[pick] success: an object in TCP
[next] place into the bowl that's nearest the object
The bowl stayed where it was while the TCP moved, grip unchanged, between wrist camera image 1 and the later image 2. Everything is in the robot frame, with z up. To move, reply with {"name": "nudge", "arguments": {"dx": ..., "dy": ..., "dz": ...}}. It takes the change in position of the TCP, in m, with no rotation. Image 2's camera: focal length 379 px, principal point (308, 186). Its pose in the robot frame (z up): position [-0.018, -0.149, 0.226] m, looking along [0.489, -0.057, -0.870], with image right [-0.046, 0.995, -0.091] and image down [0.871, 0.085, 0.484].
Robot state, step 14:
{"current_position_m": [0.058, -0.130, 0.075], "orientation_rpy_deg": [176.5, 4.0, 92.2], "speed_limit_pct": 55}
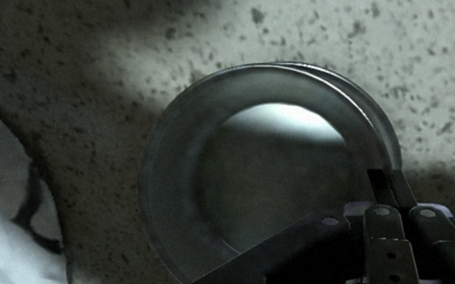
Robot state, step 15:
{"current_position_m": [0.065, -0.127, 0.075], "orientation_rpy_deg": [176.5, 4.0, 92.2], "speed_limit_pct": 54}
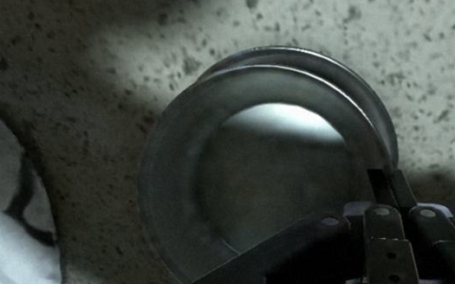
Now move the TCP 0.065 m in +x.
{"name": "nudge", "arguments": {"dx": 0.065, "dy": 0.000, "dz": 0.000}}

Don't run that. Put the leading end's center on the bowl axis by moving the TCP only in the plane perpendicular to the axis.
{"name": "nudge", "arguments": {"dx": 0.000, "dy": -0.001, "dz": 0.000}}
